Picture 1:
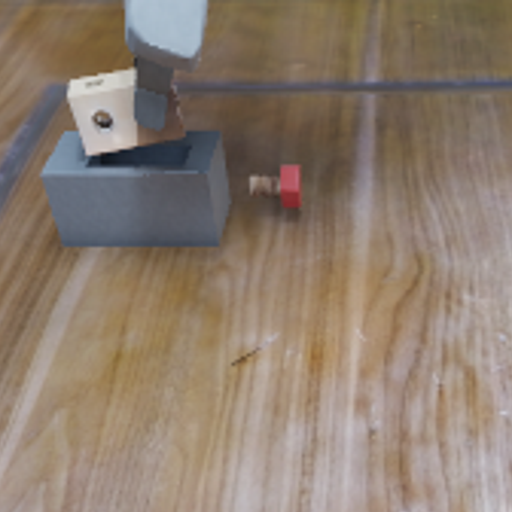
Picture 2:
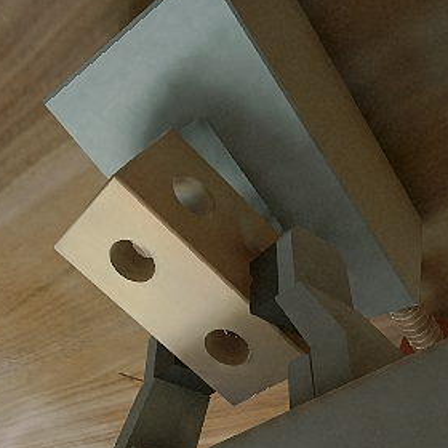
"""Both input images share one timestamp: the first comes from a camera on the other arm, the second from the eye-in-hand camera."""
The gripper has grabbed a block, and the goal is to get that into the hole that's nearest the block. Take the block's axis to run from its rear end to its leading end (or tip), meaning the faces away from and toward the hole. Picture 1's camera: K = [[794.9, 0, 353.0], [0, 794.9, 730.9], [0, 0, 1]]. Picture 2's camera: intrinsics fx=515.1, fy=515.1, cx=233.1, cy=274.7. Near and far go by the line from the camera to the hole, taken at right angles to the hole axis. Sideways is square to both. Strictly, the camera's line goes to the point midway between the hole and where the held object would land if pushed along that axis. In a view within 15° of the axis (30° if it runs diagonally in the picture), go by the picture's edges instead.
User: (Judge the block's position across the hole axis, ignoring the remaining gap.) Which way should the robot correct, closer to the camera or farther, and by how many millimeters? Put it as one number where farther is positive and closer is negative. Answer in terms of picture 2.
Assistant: +2.2 mm
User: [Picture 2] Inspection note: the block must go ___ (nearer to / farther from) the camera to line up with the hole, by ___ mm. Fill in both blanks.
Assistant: Farther from, 2.2 mm
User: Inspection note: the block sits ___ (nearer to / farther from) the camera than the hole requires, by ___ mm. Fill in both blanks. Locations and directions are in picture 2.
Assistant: Nearer to, 2.2 mm
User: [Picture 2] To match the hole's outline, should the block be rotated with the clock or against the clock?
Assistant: with
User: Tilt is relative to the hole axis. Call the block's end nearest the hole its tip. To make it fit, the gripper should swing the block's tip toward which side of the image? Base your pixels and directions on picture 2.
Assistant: Left
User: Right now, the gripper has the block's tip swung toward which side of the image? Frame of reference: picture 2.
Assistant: Right
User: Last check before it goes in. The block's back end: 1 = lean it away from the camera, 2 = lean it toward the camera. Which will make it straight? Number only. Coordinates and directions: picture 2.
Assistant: 1
